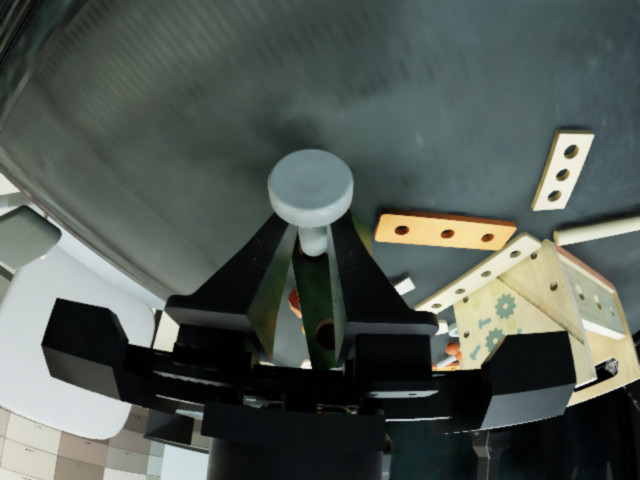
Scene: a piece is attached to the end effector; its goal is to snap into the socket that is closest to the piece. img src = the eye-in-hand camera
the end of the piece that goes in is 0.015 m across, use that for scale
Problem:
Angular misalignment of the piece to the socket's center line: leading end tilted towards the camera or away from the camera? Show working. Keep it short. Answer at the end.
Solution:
If it were straight, the piece would be seen about 21° from end-on
It's seen about 28° from end-on
Its back end leans 28 - 21 = 7° away from the camera, so its leading end points towards the camera
Answer: Towards
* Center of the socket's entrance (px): [313, 246]
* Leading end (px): [314, 244]
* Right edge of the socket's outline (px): [328, 245]
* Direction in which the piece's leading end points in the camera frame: [0.01, 0.48, 0.88]
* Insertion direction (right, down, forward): [0.00, 0.37, 0.93]
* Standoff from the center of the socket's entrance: 2.6 mm
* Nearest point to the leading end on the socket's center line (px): [313, 245]
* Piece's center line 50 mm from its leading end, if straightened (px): [311, 197]
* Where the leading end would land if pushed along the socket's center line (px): [314, 246]
